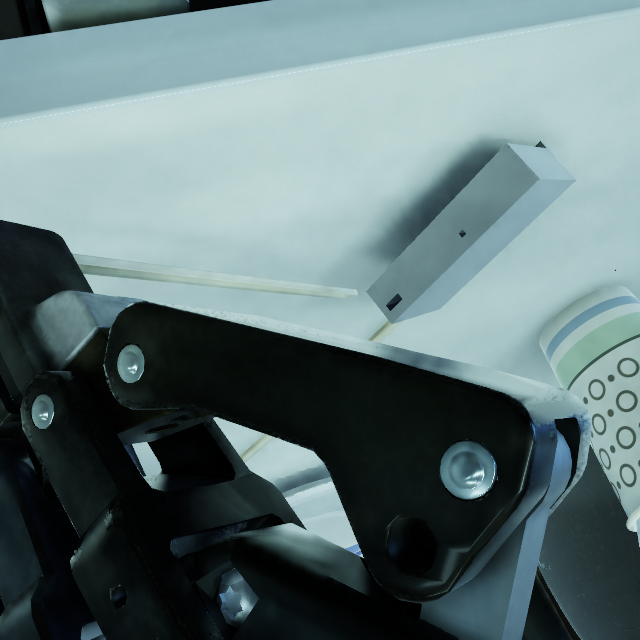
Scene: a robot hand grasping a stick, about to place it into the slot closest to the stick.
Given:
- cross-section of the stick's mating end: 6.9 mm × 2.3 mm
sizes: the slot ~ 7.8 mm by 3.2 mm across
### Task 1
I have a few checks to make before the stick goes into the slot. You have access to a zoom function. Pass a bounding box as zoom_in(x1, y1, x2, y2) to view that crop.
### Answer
zoom_in(300, 220, 430, 350)
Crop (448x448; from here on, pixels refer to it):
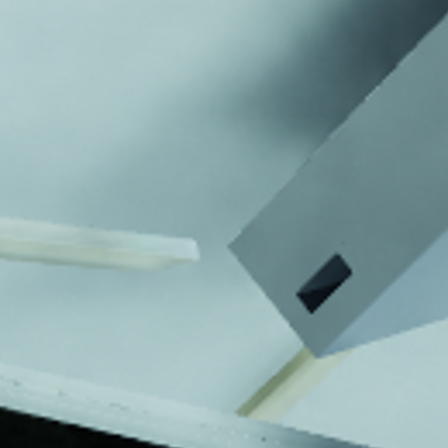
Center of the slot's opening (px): [324, 283]
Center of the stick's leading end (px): [171, 256]
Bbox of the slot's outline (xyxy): [295, 251, 353, 314]
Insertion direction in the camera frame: [0.57, -0.15, 0.81]
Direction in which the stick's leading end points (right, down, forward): [0.50, 0.02, 0.87]
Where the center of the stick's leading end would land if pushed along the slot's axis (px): [325, 221]

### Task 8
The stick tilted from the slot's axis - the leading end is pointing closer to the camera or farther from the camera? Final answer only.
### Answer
Farther

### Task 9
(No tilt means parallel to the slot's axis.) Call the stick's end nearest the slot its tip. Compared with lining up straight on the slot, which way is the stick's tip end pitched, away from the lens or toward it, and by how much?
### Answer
Away from the lens, 7°

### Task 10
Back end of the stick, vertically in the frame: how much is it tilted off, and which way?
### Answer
9°, up

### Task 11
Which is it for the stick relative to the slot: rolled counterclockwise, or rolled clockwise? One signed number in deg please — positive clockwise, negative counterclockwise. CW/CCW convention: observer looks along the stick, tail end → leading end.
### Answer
27

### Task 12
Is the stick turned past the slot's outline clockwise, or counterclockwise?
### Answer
clockwise

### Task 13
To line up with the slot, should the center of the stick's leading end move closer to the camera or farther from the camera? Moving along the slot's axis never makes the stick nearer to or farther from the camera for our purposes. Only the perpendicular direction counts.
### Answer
Farther

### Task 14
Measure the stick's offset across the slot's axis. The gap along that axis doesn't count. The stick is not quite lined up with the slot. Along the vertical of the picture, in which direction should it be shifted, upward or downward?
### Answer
Downward

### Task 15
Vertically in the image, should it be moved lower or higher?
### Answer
Lower
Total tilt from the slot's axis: 11°
